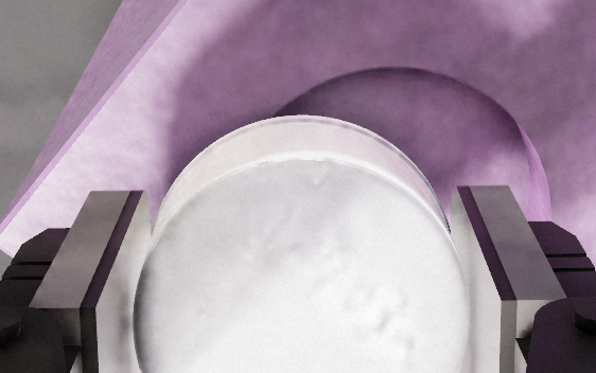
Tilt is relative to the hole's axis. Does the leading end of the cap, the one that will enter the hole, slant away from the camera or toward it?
away

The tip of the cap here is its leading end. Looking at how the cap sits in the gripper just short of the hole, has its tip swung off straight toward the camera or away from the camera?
Its tip has swung 7° away from the camera.

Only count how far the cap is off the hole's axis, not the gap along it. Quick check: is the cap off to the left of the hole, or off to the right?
It's off to the left.

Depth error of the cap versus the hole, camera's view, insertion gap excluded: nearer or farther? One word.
farther

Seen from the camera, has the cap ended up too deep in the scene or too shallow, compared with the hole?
Too deep
